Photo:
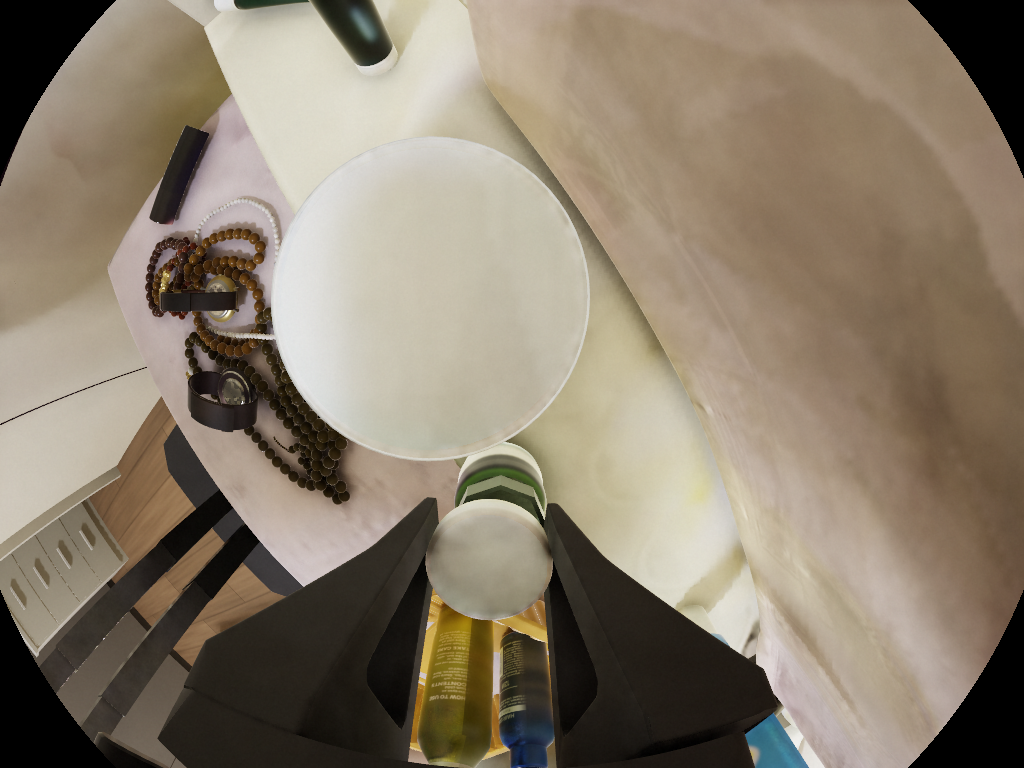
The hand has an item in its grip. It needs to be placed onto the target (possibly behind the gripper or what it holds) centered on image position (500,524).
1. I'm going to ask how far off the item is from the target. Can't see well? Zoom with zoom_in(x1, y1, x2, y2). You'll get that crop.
zoom_in(360, 430, 580, 650)
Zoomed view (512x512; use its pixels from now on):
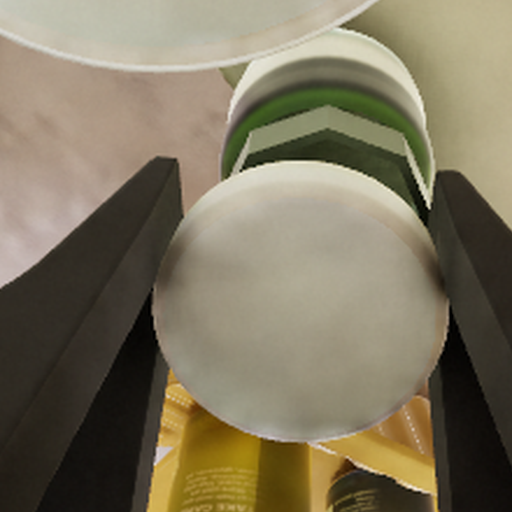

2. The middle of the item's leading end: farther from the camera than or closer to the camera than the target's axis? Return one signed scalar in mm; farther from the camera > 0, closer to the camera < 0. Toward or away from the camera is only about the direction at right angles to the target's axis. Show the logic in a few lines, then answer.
Leading end at x=302, y=292, target at x=326, y=220
Gap along the axis ≈ 12.5 mm
Pushed straight on, it lands at x=304, y=230
Its miss has a component of 10.8 px farther from the camera
Scale that way ≈ 6.23 px/mm
Offset = 10.8 / 6.23 = 1.7 mm
Final answer: 1.7

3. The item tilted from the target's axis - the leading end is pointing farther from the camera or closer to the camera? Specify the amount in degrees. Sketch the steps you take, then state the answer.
Leading end at x=302, y=292
10 mm back along its center line: x=299, y=328
If it were straight, that would be at x=300, y=349
The difference has a component of 18.5 px closer to the camera
At about 6.62 px/mm, that's 18.5 / 6.62 = 2.8 mm
Its rear end leans asin(2.8 / 10) = 16° that way, so its leading end points farther from the camera
Final answer: Farther, 16°
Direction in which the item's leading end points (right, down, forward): [-0.02, 0.04, 1.00]
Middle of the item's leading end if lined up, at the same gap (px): x=325, y=281
